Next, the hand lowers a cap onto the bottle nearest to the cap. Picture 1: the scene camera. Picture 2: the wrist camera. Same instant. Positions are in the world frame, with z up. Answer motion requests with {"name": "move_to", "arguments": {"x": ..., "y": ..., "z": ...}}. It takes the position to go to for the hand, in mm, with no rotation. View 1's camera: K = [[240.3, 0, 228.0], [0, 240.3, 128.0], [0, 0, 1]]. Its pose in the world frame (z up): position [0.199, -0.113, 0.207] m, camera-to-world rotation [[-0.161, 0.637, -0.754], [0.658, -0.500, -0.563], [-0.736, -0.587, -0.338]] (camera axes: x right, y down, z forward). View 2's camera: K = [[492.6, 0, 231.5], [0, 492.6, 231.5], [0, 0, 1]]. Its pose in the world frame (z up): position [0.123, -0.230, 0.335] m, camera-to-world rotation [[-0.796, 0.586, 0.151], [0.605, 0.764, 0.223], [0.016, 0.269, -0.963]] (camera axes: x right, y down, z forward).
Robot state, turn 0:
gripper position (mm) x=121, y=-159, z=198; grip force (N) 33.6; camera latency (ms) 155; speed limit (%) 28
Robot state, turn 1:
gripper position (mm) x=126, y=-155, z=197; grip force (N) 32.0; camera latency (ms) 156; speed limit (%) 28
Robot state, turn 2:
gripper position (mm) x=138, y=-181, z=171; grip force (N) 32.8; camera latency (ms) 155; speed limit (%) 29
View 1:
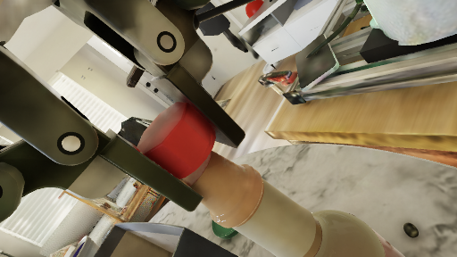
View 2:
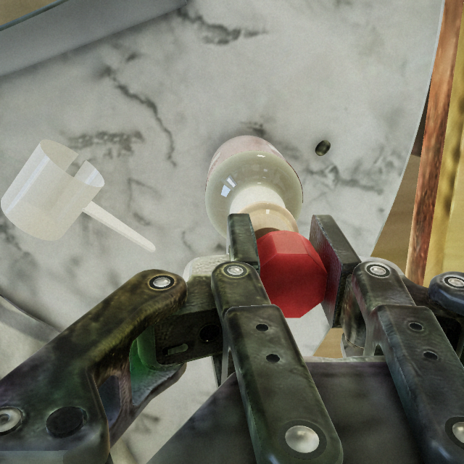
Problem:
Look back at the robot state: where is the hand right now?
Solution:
x=138, y=-181, z=171

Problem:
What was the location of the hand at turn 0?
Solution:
x=121, y=-159, z=198
